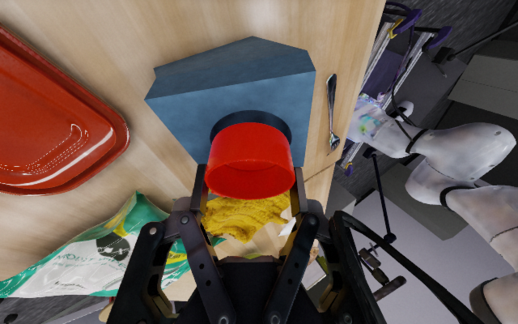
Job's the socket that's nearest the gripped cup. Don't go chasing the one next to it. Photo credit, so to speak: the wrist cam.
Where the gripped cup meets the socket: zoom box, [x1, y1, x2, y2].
[160, 90, 300, 230]
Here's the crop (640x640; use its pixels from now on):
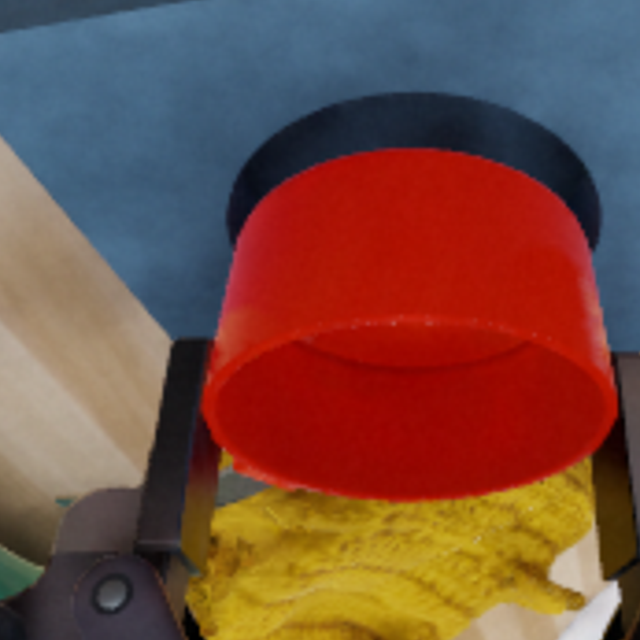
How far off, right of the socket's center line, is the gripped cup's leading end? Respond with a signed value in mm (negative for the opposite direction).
-1
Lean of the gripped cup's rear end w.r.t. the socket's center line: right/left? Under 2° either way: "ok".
ok
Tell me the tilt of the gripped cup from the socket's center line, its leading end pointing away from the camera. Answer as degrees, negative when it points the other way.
-1
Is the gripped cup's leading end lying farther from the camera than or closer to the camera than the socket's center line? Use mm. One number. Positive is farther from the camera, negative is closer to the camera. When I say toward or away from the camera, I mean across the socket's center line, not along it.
+4
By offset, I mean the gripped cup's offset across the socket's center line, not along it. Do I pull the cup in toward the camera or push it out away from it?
Pull it in toward the camera, 4 mm.
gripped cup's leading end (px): [414, 272]
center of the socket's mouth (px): [416, 242]
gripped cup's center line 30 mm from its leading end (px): [414, 402]
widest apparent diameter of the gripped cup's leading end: 349 px
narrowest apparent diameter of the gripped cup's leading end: 217 px
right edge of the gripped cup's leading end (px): [585, 271]
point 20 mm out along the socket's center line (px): [418, 323]
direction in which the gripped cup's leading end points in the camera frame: [-0.02, -0.84, 0.55]
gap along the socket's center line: 4 mm
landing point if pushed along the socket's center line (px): [414, 255]
